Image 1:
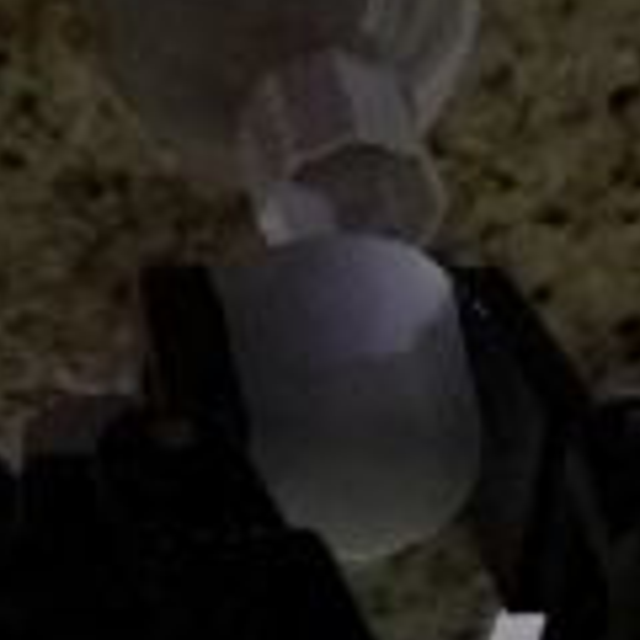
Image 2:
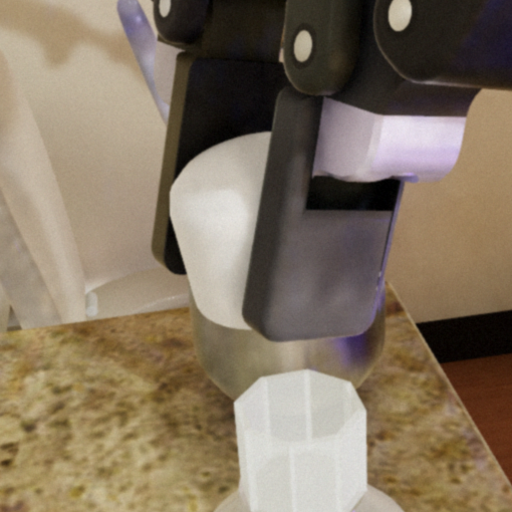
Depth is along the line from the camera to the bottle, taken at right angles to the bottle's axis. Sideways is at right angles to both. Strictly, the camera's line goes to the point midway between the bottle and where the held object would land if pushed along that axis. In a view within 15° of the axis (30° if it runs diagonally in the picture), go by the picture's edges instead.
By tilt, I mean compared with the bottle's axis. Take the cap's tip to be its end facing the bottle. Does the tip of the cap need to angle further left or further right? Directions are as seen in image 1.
Further left
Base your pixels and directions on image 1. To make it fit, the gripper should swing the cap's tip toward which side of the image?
Left
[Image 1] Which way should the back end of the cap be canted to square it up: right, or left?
It should be canted right.
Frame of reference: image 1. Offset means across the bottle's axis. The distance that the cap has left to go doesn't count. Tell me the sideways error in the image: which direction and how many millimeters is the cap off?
Left, 6.6 mm
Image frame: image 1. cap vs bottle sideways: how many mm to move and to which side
6.6 mm, right
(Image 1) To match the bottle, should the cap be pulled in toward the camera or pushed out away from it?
Pushed out
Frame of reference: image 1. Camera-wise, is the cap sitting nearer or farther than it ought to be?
nearer
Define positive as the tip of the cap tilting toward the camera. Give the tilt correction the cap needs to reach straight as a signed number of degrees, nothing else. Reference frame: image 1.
-8
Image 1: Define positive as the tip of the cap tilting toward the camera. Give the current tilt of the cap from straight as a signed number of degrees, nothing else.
8
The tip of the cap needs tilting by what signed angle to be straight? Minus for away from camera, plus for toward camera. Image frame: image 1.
-8°
